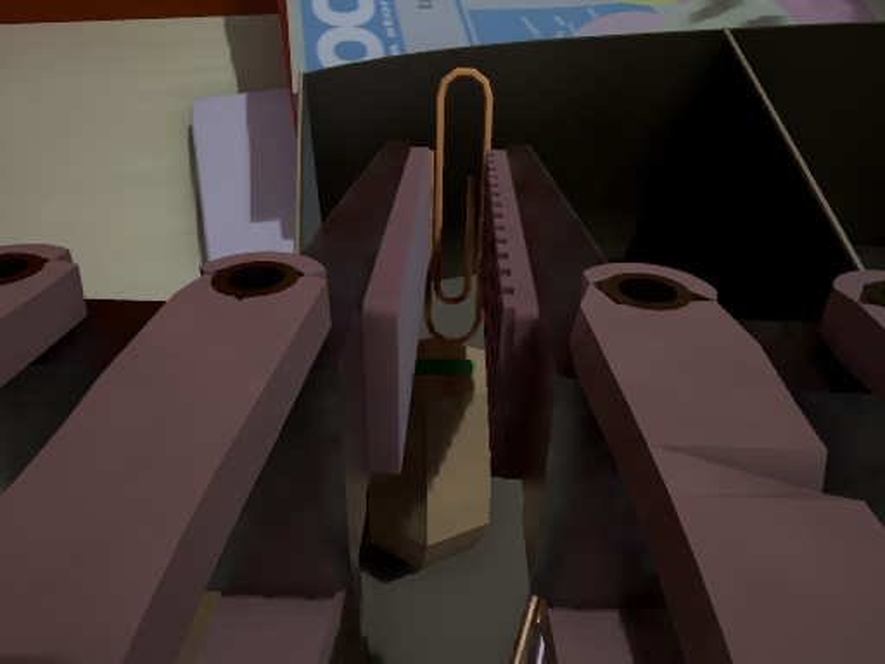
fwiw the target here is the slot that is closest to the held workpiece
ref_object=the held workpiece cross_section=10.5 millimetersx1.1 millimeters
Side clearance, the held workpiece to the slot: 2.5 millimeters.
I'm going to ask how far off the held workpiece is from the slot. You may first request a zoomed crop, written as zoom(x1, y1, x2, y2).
zoom(290, 100, 580, 390)
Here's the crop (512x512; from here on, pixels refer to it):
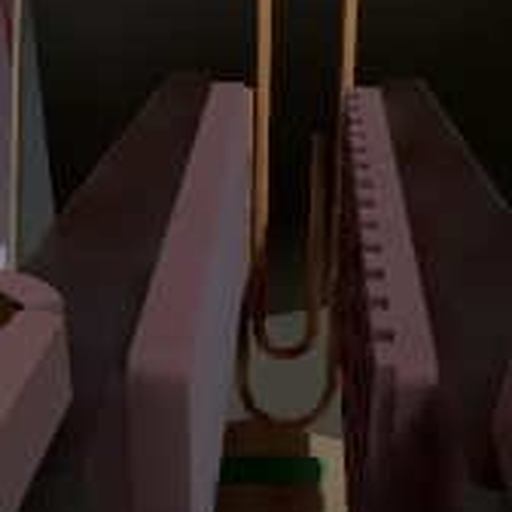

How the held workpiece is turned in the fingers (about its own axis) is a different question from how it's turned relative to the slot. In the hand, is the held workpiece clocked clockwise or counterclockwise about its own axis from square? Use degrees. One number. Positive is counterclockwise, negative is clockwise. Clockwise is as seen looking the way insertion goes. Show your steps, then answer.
Across its leading end, its midline runs from [251, 428] to [320, 430]
Square in the fingers, that would run from [251, 428] to [320, 430]
So it's rolled about 0°
Final answer: 0

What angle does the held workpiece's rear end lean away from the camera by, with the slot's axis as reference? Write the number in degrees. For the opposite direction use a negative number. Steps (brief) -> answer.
If it were straight, the held workpiece would be seen about 65° from end-on
It's seen about 65° from end-on
Its rear end leans 65 - 65 = 0°
Final answer: 0

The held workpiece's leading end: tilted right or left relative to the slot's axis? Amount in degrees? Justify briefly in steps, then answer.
Leading end at [285, 429]
30 mm back along its center line: [294, 140]
If it were straight, that would be at [290, 140]
The difference has a component of 4.0 px right
At about 10.65 px/mm, that's 4.0 / 10.65 = 0.4 mm
Its rear end leans asin(0.4 / 30) = 1° that way, so its leading end points left
Final answer: left, 1°

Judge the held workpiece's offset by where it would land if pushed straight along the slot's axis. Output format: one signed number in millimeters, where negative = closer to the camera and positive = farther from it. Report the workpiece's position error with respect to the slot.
2.8

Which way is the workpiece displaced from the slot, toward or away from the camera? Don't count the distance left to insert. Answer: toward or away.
away
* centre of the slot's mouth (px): [246, 469]
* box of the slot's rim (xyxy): [168, 454, 322, 484]
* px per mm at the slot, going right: 9.7
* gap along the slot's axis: 3.3 mm
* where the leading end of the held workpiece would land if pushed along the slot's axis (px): [285, 457]
